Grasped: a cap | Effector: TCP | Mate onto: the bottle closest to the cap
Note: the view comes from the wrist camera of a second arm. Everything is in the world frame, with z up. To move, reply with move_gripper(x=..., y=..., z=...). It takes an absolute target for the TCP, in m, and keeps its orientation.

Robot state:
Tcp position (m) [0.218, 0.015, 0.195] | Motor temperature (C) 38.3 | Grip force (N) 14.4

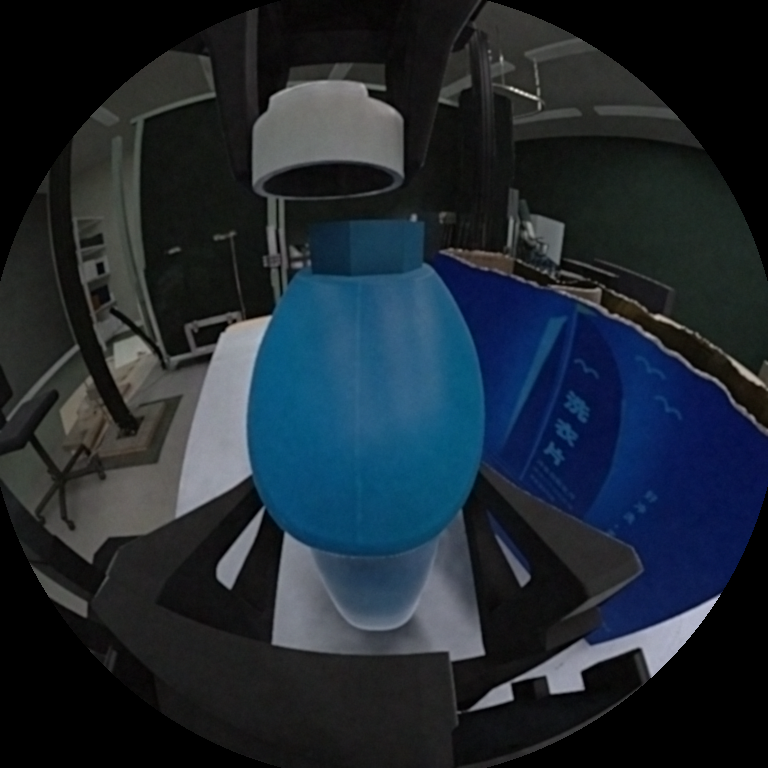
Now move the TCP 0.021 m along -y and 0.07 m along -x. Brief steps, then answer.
Now at [0.218, 0.015, 0.195]
Move by [-0.070, -0.021, 0.000]
x: 0.218 - 0.070 = 0.148
y: 0.015 - 0.021 = -0.006
z: 0.195 + 0.000 = 0.195
Answer: move_gripper(x=0.148, y=-0.006, z=0.195)
